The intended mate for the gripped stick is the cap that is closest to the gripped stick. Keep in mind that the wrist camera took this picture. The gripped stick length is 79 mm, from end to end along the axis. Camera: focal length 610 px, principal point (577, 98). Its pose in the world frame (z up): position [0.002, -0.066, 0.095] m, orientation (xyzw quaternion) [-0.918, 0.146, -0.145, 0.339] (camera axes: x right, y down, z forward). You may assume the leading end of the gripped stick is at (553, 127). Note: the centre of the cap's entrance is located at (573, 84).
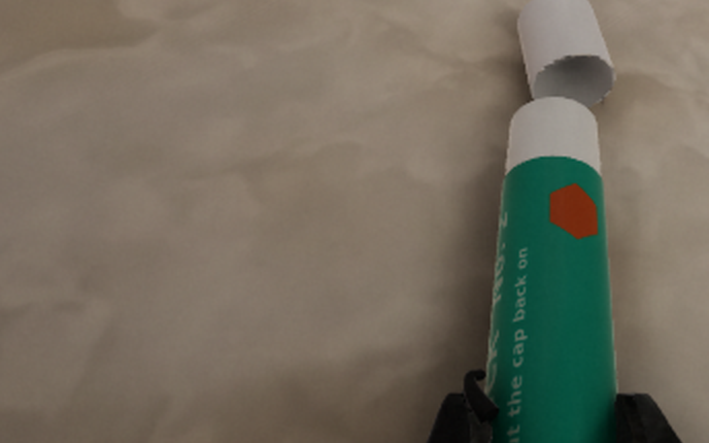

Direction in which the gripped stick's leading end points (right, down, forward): [-0.02, -0.69, 0.72]
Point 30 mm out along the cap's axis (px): (605, 198)
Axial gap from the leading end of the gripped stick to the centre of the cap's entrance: 12.8 mm
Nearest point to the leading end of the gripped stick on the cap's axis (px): (586, 129)
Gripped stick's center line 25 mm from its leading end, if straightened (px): (579, 234)
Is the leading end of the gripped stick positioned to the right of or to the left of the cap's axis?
Left
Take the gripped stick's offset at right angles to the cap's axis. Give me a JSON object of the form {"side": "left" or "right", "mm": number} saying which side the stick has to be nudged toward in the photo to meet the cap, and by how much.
{"side": "right", "mm": 6.4}
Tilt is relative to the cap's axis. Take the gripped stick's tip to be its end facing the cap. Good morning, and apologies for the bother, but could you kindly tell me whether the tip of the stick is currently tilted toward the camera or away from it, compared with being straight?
Away
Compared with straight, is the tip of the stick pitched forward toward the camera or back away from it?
The tip is pitched back away from the camera.
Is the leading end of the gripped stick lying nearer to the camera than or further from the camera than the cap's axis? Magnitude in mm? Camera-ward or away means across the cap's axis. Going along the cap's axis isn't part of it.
3.6 mm nearer
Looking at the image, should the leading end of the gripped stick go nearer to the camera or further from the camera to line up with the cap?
Further
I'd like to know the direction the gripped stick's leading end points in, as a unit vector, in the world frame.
[0.36, 0.93, -0.07]
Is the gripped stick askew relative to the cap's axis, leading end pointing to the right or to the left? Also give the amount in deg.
10 degrees right
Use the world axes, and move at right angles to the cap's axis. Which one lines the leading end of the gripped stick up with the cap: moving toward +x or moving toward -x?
+x
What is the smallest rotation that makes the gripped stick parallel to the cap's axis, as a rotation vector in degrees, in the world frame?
[4, -1, 12]
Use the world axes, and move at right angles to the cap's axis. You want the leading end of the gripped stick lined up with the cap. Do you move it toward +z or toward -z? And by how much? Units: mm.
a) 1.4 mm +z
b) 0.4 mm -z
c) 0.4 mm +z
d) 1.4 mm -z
d
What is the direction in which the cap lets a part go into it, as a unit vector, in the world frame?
[0.17, 0.99, 0.00]
